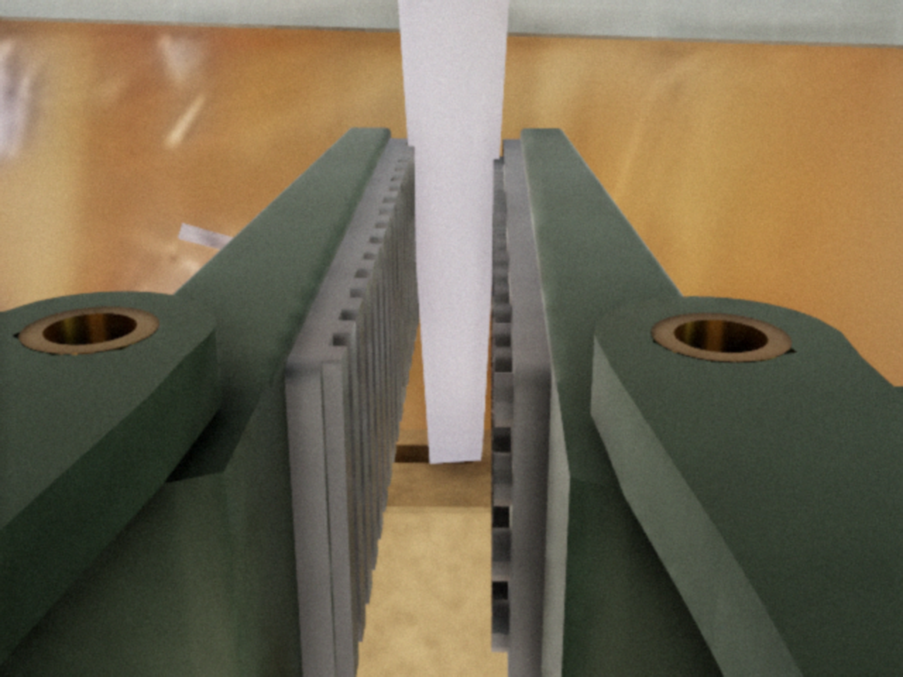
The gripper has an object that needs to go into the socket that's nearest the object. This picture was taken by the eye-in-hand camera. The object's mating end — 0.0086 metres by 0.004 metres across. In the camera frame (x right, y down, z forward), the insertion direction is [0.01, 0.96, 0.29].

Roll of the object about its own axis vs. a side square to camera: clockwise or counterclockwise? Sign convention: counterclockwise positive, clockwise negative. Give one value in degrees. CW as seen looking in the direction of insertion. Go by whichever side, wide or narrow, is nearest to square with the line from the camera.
-3.0
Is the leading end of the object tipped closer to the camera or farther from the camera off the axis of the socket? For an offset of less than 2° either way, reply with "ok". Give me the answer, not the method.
Farther
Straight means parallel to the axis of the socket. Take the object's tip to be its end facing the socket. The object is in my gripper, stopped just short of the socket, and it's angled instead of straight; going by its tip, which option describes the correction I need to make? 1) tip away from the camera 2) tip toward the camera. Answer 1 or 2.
2
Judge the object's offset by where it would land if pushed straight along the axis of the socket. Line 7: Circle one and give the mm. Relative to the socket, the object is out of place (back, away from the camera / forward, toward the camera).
Forward, toward the camera, 2 mm
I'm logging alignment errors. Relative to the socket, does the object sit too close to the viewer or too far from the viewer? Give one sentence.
It sits too close to the viewer.
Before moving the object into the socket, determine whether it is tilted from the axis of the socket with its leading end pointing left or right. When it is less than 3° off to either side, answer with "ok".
ok
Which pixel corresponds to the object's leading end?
[456, 457]
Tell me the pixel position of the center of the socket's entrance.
[432, 454]
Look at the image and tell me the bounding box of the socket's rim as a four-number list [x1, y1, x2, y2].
[388, 444, 474, 463]
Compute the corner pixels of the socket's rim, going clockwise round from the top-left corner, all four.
[392, 444], [474, 445], [473, 463], [388, 463]
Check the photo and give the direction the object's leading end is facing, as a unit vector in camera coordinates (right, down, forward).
[0.01, 0.94, 0.35]
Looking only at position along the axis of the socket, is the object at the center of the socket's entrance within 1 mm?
Yes
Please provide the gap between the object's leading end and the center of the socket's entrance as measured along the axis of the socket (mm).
0
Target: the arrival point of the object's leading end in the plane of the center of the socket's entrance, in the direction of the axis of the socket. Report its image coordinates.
[456, 460]
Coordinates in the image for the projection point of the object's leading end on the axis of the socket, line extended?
[432, 450]
